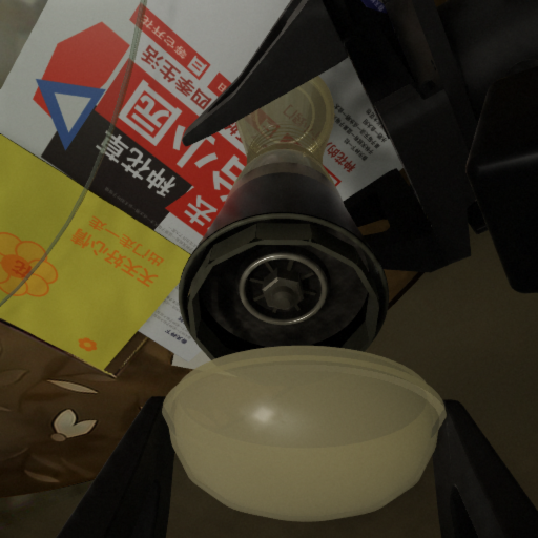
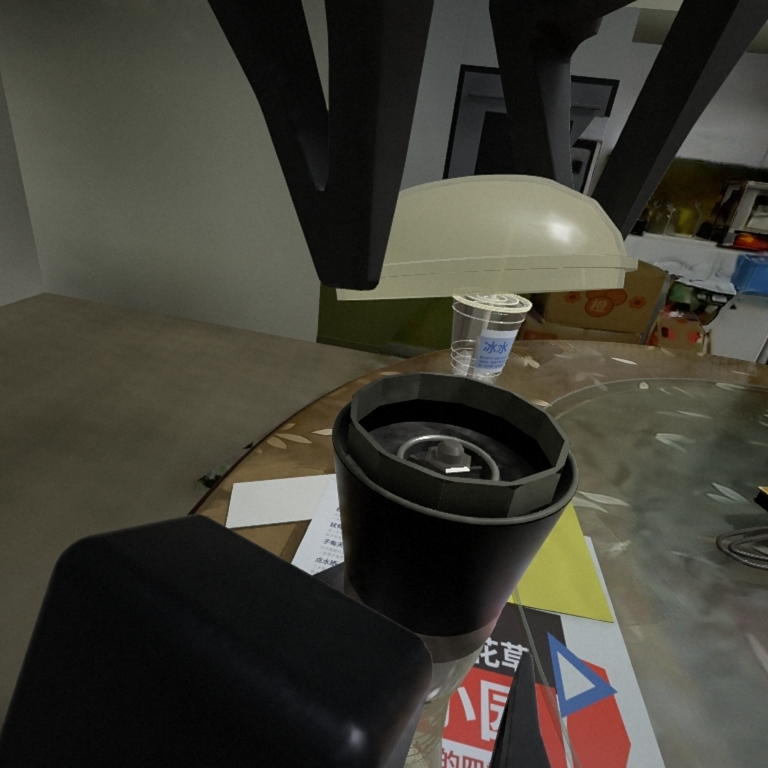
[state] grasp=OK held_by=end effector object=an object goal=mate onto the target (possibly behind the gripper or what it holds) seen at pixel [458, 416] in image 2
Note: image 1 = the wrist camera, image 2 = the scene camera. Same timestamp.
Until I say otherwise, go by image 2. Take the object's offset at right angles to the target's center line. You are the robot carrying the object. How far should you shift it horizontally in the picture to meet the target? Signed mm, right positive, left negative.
+3 mm
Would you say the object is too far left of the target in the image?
Yes
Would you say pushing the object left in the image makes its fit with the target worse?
Yes
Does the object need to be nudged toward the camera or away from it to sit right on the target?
Away from it
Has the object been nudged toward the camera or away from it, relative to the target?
Toward it
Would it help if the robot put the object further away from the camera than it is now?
Yes
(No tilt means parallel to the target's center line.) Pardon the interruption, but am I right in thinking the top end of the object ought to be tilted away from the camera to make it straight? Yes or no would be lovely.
No
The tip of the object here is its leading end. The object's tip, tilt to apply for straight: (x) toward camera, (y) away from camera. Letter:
y
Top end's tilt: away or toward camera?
away
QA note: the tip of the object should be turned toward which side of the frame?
Left
